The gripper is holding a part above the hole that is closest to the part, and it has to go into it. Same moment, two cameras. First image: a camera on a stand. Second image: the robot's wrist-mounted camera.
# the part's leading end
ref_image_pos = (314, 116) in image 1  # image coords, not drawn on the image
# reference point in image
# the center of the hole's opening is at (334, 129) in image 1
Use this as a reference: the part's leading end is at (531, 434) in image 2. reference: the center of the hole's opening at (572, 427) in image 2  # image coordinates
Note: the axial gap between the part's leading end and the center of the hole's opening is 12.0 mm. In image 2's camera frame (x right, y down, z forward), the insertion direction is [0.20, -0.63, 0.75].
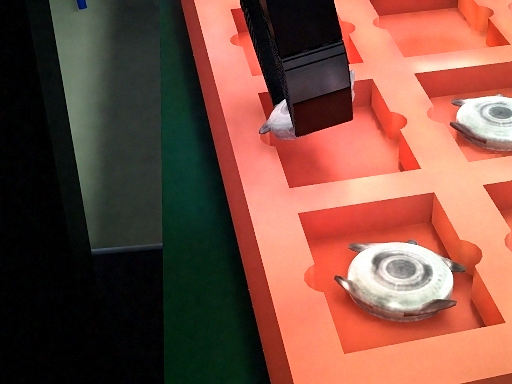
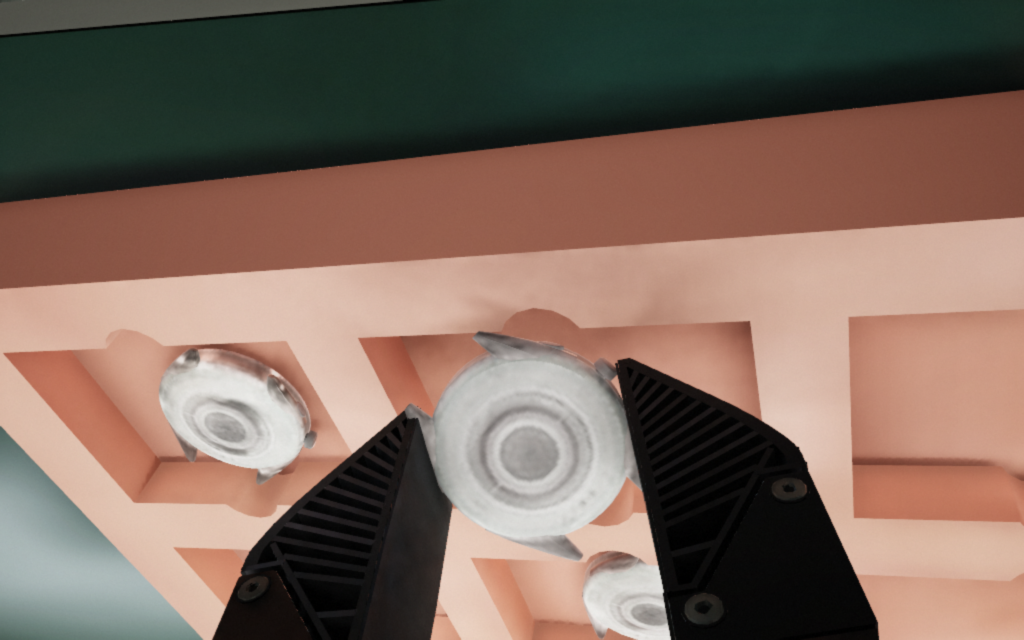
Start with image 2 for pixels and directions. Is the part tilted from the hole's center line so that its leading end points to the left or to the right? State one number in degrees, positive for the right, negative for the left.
-4

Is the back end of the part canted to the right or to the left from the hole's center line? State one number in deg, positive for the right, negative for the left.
4

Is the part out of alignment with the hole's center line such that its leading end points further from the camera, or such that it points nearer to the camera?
Further

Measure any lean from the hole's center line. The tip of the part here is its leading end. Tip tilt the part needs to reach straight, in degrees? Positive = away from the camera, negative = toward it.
-28°

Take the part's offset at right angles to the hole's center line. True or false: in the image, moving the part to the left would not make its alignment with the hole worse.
False

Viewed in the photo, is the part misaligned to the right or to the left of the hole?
Left

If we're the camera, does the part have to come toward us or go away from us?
away from us

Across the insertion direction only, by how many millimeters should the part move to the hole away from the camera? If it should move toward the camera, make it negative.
+8.2 mm
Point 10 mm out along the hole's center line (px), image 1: (334, 111)
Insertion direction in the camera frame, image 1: [0.03, 0.81, 0.58]
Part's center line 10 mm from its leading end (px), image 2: (529, 453)
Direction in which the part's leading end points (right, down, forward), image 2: [0.06, -0.23, 0.97]
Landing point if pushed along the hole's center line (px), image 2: (540, 395)
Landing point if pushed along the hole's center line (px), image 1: (314, 138)

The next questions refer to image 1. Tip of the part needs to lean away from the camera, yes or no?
Yes

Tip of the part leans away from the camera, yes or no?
No
